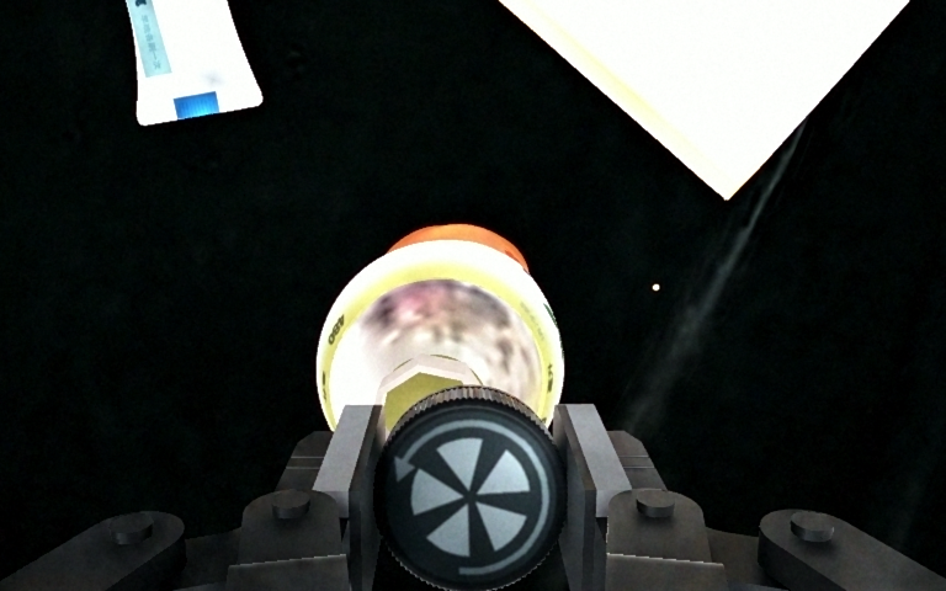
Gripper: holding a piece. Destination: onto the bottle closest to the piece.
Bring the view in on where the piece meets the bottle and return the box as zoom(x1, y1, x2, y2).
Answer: zoom(230, 201, 620, 591)
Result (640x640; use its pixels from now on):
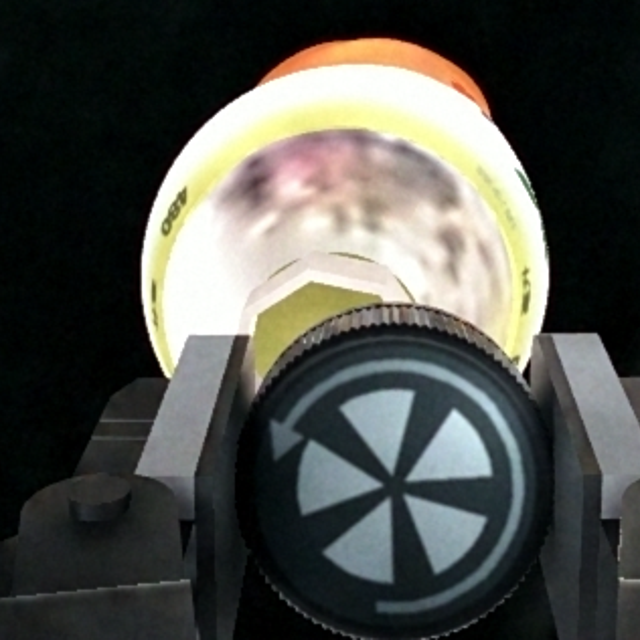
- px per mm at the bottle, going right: 8.0
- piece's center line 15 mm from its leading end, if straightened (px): [392, 497]
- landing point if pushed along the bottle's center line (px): [395, 380]
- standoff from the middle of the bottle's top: 26.3 mm
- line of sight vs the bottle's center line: 16°

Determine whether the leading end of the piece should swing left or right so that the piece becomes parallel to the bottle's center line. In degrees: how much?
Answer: 0°
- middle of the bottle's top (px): [327, 369]
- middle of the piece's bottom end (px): [393, 448]
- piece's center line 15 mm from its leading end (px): [394, 482]

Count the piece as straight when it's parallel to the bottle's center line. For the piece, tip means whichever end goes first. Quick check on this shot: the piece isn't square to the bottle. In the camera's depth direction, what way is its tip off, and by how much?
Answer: Away from the camera, 6°
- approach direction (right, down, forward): [0.00, -0.12, 0.99]
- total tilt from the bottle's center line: 6°
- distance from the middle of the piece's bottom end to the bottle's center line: 8.6 mm
